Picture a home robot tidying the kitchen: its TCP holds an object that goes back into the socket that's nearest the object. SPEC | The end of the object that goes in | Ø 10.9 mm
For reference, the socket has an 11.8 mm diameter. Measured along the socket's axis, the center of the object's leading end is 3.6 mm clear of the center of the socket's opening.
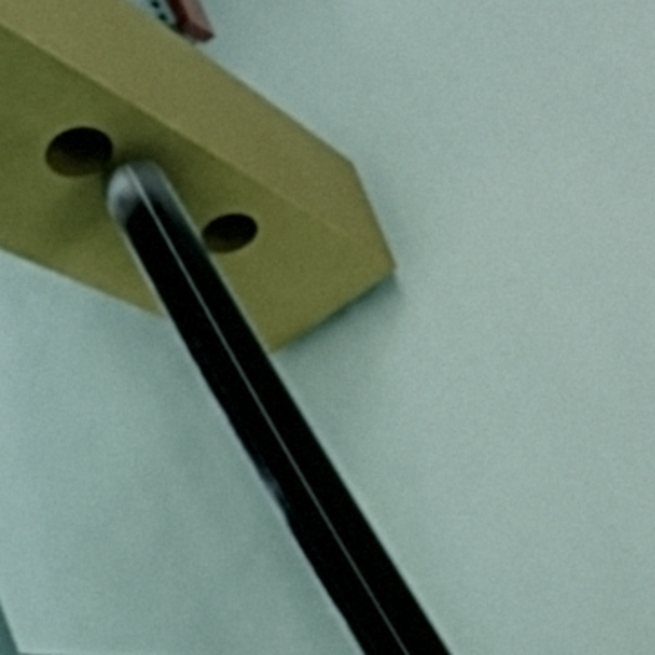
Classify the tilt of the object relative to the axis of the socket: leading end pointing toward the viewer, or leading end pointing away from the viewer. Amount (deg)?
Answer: Toward, 4°

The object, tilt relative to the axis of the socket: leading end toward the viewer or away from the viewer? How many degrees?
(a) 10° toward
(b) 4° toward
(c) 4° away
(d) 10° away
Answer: b

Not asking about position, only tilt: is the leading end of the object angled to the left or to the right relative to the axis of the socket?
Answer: Left

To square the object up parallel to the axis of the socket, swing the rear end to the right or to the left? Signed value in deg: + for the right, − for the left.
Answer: -13

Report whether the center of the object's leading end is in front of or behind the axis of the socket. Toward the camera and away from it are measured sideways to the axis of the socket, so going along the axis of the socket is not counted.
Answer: Behind
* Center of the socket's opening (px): (79, 153)
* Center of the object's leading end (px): (129, 178)
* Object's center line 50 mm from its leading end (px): (261, 412)
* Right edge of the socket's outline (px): (112, 146)
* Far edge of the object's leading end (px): (131, 197)
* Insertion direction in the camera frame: [-0.31, -0.82, 0.48]
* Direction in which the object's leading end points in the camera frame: [-0.51, -0.78, 0.35]
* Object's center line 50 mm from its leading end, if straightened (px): (186, 427)
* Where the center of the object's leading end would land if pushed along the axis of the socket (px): (126, 164)
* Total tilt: 14°
